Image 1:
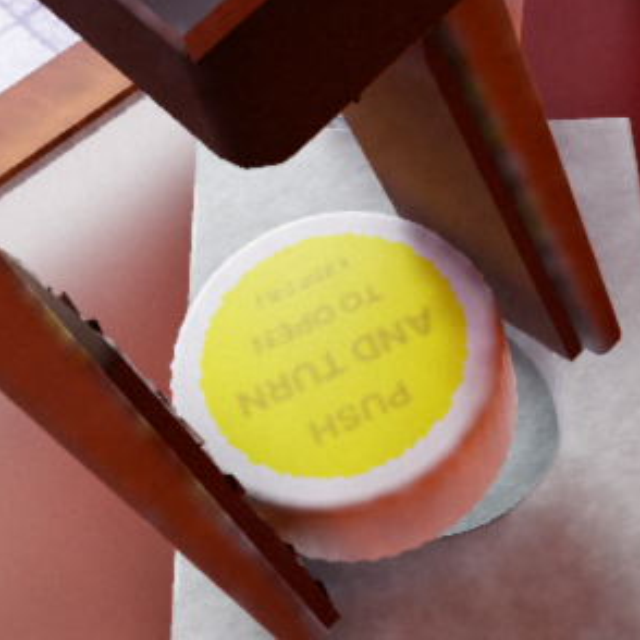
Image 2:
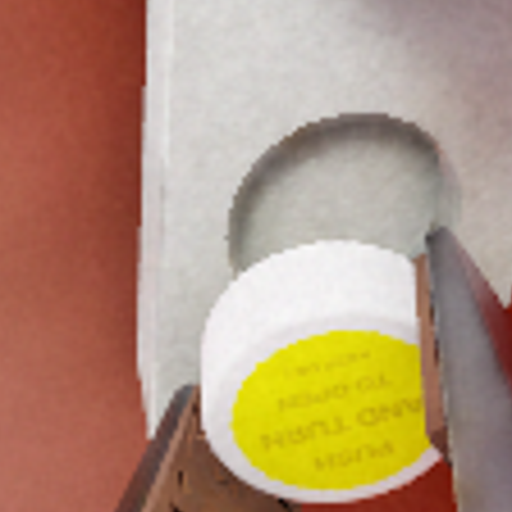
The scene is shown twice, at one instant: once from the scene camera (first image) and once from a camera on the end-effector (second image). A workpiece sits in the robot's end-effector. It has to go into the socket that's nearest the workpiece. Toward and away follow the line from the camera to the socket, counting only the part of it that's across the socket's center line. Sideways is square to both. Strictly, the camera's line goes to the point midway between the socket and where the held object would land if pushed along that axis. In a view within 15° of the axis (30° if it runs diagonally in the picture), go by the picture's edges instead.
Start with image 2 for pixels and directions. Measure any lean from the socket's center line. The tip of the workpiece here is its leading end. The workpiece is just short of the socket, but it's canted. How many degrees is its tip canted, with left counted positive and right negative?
-10°

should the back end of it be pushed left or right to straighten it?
right

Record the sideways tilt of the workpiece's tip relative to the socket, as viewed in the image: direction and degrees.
Right, 10°

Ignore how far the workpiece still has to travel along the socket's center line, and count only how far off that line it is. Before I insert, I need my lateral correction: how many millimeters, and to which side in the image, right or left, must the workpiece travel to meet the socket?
11.2 mm, right

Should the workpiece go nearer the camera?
Yes

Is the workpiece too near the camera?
No
